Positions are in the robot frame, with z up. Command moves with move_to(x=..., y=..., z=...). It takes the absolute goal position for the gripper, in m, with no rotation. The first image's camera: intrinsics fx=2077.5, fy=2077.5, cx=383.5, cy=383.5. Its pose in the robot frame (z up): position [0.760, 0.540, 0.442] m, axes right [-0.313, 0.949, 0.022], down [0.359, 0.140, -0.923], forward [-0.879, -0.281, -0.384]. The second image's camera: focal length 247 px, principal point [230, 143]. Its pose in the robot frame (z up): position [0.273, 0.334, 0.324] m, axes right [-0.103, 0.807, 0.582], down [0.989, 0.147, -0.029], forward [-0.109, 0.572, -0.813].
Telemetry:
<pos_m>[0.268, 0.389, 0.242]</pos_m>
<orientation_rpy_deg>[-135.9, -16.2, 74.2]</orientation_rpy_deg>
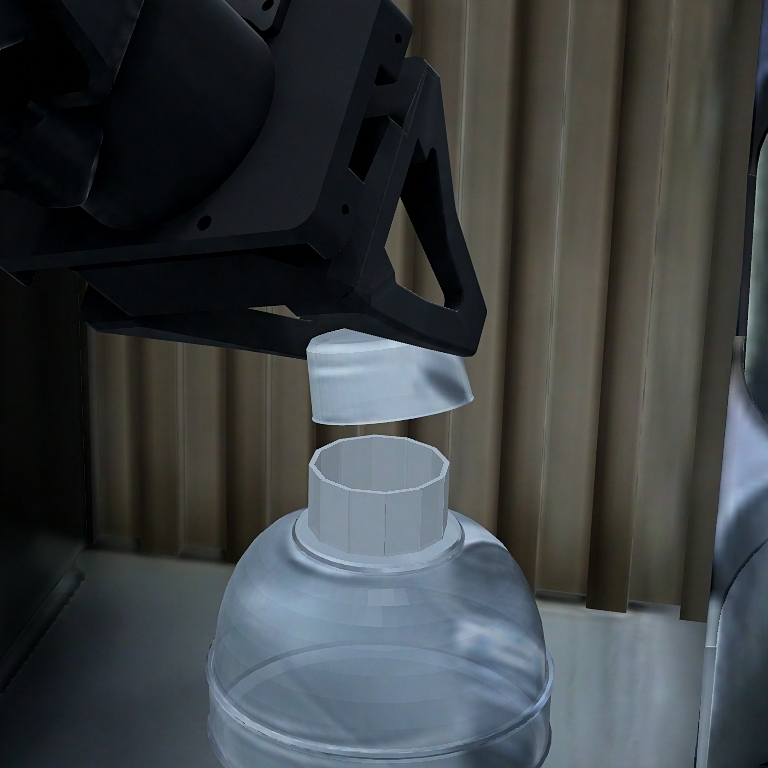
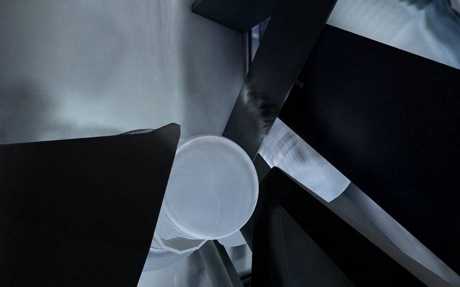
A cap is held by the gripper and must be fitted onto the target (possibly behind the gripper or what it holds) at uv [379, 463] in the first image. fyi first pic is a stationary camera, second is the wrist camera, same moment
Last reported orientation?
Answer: [-135.9, -16.2, 74.2]
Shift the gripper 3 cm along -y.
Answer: move_to(x=0.268, y=0.359, z=0.242)
